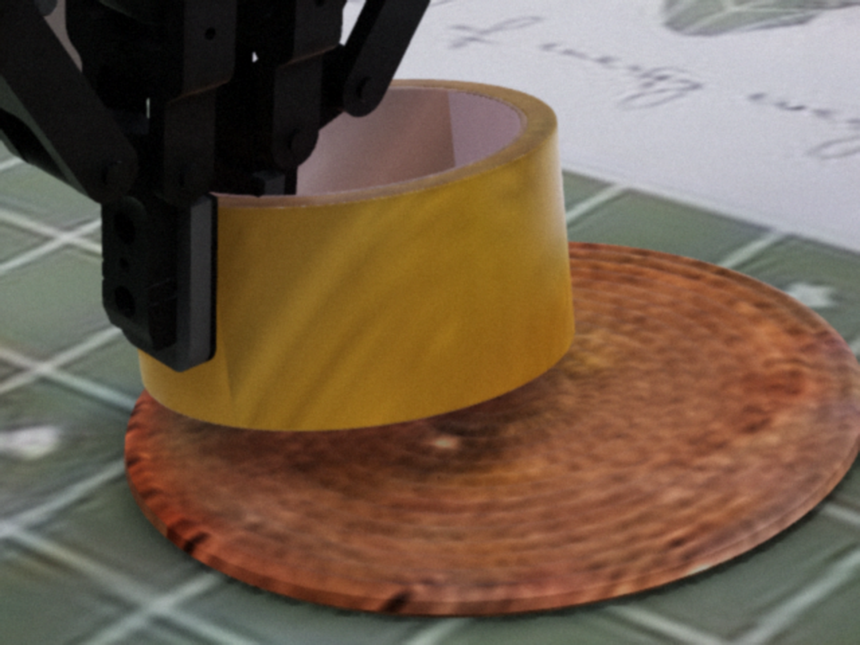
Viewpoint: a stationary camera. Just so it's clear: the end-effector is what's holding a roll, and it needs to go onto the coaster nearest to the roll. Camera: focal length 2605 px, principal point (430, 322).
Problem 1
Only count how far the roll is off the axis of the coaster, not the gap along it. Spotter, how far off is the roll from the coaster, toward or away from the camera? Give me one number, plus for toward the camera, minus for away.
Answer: -4.4 mm
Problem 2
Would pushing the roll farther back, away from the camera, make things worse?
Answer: Yes
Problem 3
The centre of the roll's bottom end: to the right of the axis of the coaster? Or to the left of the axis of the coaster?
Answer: Left
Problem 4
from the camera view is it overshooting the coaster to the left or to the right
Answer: to the left
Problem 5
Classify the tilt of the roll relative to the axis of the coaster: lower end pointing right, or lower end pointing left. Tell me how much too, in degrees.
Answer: 0.6° right
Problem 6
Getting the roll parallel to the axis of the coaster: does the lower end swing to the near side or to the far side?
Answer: Far side
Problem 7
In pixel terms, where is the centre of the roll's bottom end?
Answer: (358, 348)
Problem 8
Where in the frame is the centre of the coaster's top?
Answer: (491, 394)
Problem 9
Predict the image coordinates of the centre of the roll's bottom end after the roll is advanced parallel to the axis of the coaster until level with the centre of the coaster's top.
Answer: (363, 396)
